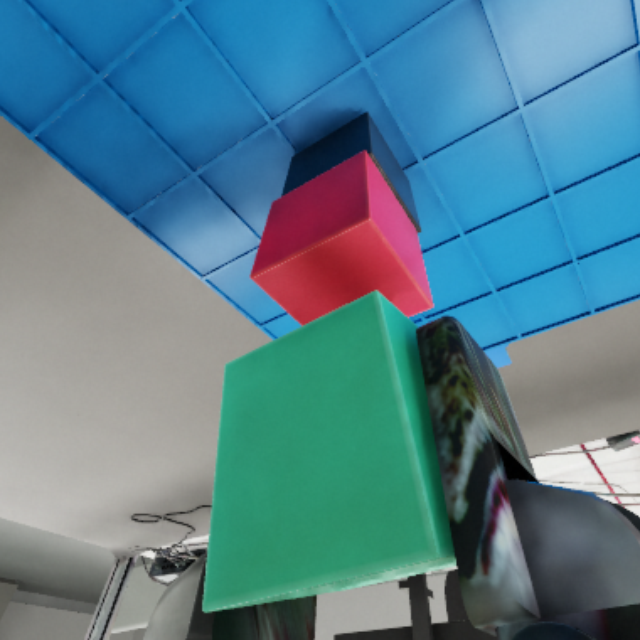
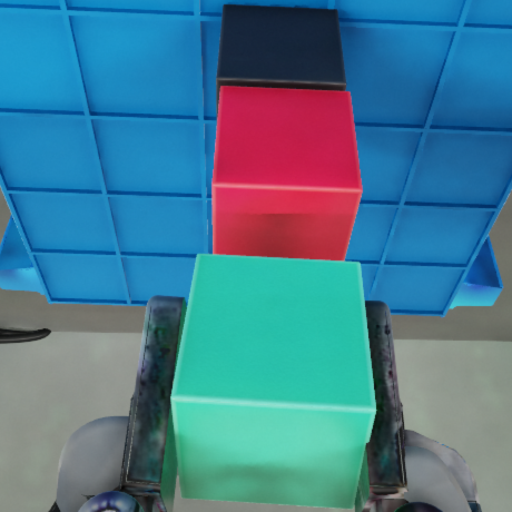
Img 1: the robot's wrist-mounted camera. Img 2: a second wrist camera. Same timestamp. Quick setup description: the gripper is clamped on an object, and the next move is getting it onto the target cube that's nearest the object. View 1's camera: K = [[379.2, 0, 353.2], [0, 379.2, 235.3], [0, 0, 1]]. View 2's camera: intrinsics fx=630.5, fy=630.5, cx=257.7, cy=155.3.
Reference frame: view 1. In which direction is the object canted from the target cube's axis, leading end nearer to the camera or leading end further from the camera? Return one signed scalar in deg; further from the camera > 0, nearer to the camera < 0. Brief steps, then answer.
If it were straight, the object would be seen about 56° from end-on
It's seen about 64° from end-on
Its rear end leans 64 - 56 = 8° further from the camera, so its leading end points nearer to the camera
Final answer: -8
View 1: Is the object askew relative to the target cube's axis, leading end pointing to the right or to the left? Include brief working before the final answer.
Leading end at (346, 358)
30 mm back along its center line: (372, 537)
If it were straight, that would be at (345, 533)
The difference has a component of 28.0 px to the right
At about 6.53 px/mm, that's 28.0 / 6.53 = 4.3 mm
Its rear end leans asin(4.3 / 30) = 8° that way, so its leading end points to the left
Final answer: left
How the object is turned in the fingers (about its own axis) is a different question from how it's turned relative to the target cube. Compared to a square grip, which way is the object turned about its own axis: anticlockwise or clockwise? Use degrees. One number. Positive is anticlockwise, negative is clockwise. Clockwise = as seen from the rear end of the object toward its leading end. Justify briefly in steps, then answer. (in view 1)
Across its leading end, its midline runs from (282, 387) to (419, 326)
Square in the fingers, that would run from (283, 387) to (419, 325)
So it's rolled about 1° clockwise
Final answer: -1
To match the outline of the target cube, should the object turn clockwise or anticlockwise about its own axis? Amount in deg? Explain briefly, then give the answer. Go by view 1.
Across its leading end, its midline runs from (282, 387) to (419, 326)
Matched to the target cube, that would run from (280, 386) to (420, 327)
So it's rolled about 2° anticlockwise
Final answer: clockwise, 2°
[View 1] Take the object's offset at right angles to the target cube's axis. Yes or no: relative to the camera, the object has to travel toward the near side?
No
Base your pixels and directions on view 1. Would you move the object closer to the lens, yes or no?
No
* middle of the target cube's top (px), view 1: (345, 293)
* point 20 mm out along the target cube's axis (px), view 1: (343, 361)
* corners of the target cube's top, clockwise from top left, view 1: (247, 277), (370, 216), (435, 308), (326, 350)
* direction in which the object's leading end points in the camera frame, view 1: [-0.15, -0.71, 0.69]
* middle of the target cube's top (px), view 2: (282, 232)
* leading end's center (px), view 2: (275, 310)
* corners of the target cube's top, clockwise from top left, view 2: (210, 184), (364, 190), (342, 273), (212, 268)
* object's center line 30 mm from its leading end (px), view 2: (270, 434)
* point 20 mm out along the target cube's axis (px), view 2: (283, 304)
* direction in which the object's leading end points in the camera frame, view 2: [0.05, -0.59, 0.81]
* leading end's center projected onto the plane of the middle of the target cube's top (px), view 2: (275, 235)
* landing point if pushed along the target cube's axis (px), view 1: (347, 287)
